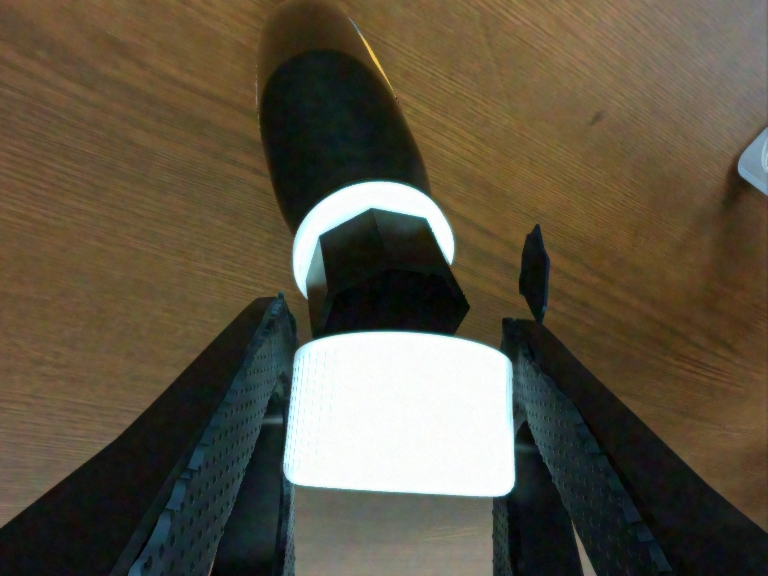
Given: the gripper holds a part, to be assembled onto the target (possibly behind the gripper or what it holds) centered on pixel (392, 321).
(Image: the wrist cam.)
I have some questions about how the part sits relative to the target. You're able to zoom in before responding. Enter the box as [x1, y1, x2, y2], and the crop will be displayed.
[220, 190, 590, 560]
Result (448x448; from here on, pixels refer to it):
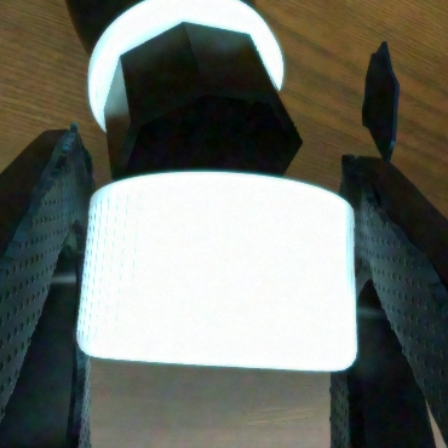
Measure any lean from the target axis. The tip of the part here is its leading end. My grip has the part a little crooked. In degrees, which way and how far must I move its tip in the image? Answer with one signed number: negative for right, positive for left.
18°
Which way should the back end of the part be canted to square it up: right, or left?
It should be canted right.
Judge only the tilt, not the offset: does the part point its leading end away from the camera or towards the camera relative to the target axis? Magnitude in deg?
Towards, 22°
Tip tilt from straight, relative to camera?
22° toward the camera.
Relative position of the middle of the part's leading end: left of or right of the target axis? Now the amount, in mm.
Left, 0.4 mm
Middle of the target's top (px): [208, 159]
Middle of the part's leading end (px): [220, 212]
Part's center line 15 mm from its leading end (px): [215, 347]
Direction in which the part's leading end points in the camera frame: [0.05, -0.92, 0.40]
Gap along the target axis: 8.6 mm
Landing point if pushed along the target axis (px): [205, 160]
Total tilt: 28°
